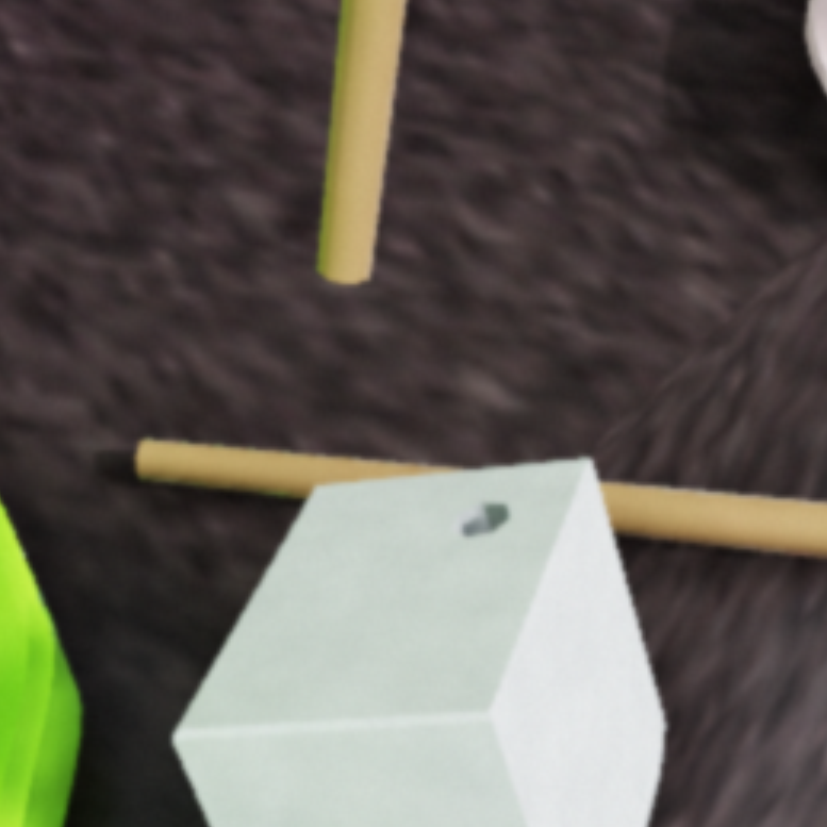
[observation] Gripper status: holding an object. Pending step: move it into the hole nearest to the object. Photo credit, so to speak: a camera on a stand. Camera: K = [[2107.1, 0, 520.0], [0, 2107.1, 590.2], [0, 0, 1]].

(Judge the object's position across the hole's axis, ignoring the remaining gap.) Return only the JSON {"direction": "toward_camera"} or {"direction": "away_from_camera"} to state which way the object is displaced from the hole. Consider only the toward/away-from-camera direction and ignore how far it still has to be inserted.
{"direction": "away_from_camera"}

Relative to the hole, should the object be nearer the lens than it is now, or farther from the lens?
Nearer

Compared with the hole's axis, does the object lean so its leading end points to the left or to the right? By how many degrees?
22° left

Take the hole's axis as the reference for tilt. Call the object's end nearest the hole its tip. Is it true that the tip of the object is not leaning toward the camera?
Yes

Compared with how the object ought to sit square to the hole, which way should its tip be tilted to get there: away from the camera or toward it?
Toward it

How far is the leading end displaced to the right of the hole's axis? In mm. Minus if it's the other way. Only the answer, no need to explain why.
-5

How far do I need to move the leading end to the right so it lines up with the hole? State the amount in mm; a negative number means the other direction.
5

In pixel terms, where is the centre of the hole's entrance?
(481, 519)

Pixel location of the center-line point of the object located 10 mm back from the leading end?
(356, 162)

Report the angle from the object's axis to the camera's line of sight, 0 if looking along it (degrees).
64

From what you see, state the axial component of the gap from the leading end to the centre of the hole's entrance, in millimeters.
24

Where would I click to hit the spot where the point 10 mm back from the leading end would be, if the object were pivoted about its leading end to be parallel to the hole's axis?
(308, 164)

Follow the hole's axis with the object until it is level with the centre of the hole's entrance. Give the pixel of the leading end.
(423, 509)
